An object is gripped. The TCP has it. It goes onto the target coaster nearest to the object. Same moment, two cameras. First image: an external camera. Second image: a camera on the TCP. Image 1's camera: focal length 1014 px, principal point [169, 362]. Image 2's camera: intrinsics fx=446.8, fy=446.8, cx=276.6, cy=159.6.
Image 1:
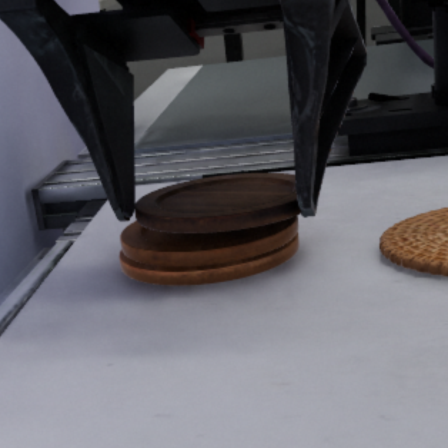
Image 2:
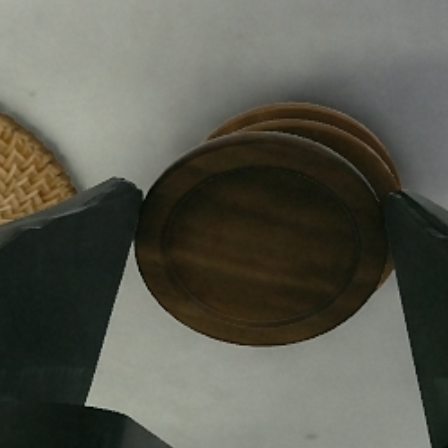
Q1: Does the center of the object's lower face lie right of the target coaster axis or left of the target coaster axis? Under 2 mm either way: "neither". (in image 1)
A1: right

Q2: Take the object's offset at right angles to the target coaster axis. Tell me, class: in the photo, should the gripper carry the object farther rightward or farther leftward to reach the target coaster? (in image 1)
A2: It should carry it farther leftward.

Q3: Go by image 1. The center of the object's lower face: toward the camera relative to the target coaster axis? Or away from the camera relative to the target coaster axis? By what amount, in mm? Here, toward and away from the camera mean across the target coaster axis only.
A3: toward, 5 mm

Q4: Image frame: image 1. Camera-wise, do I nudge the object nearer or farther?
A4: farther

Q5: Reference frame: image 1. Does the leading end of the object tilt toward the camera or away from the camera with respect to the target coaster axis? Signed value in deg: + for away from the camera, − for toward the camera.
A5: -1
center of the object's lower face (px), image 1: [226, 208]
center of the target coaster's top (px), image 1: [207, 223]
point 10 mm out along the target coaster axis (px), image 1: [205, 204]
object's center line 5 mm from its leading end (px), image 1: [225, 198]
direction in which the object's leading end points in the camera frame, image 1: [0.12, 0.92, 0.37]
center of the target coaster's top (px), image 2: [290, 235]
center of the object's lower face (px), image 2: [261, 243]
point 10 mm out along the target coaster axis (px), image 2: [291, 250]
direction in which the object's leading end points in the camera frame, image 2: [0.00, -0.43, 0.90]
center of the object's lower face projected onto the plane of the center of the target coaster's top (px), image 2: [262, 231]
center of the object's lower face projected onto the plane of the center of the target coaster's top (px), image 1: [228, 223]
